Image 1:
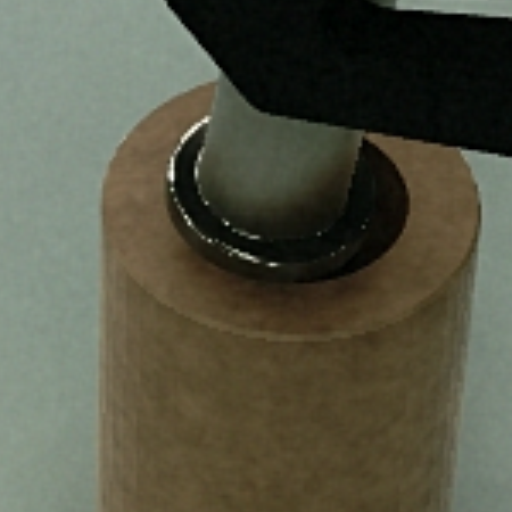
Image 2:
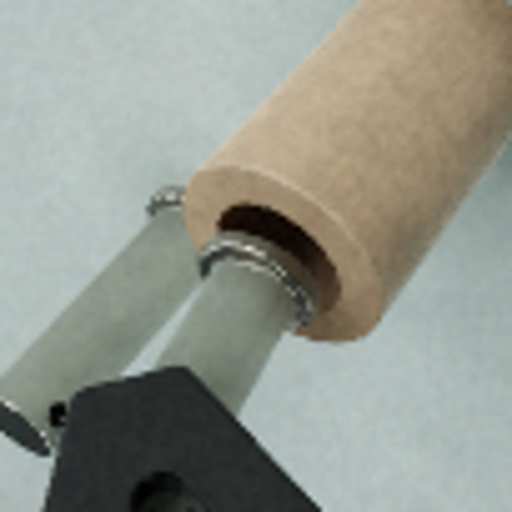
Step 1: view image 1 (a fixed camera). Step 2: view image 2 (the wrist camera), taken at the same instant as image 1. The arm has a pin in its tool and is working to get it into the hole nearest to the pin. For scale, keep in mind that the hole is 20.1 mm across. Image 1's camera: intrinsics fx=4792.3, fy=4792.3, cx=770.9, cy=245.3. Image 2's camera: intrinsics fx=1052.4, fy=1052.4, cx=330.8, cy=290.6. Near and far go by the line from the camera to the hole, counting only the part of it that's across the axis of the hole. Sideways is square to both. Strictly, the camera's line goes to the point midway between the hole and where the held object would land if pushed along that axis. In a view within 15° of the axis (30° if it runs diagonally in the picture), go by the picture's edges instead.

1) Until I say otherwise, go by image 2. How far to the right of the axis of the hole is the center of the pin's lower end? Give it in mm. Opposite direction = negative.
-0.3

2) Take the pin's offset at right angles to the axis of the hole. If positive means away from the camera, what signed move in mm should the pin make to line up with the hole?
-3.0 mm

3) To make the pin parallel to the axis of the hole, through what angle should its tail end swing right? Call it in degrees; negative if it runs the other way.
-8

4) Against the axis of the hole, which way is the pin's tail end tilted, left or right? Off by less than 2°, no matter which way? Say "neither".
Right

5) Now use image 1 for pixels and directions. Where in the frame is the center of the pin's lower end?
(268, 203)

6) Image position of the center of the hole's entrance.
(292, 199)

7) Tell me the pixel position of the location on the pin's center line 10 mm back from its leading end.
(285, 128)

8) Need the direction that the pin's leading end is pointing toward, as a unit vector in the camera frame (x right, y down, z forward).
[-0.23, 0.62, 0.75]

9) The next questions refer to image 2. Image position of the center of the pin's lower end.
(263, 274)

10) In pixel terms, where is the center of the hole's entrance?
(278, 260)

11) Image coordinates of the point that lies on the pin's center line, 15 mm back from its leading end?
(214, 359)

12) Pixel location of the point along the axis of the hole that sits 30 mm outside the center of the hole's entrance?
(143, 421)

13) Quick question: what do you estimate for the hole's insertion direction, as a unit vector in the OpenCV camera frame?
[0.52, -0.67, 0.53]

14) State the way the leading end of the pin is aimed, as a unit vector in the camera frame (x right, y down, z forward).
[0.40, -0.76, 0.51]

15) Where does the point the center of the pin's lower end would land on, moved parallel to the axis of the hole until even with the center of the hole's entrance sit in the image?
(269, 267)

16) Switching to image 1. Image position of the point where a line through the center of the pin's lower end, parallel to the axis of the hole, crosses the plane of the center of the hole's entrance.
(267, 215)

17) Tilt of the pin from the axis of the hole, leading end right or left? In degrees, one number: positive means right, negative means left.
-7

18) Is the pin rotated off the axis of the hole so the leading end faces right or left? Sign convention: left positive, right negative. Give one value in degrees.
+7

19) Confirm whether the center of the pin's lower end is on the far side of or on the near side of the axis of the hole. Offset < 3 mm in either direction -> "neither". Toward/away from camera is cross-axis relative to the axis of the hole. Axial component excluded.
neither
